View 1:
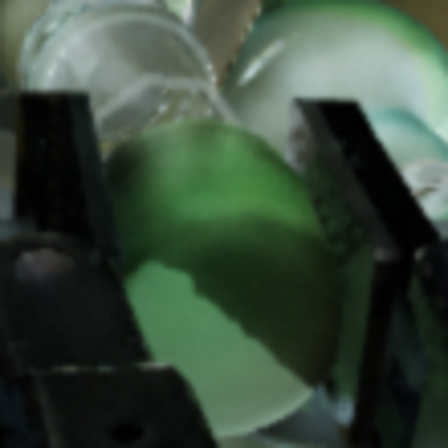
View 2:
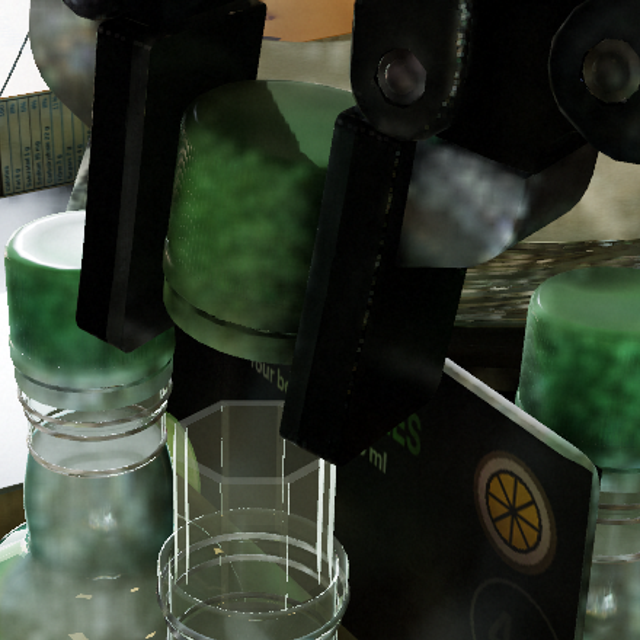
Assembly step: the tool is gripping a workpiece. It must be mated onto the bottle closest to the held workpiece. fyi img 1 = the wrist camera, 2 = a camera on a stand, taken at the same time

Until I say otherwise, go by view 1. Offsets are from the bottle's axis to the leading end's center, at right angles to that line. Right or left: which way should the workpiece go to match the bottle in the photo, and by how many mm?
Right, 1.8 mm

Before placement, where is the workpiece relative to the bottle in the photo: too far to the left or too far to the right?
It's too far to the left.

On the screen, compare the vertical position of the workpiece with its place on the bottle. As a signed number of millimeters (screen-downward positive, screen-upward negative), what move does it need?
-0.6 mm

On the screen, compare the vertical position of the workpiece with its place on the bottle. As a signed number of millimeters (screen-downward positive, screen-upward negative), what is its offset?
+0.6 mm

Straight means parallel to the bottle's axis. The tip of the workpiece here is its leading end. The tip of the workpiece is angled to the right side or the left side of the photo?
It is angled to the right side.

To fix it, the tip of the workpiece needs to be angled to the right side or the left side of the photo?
It needs to be angled to the left side.

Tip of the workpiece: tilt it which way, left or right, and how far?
8° to the left
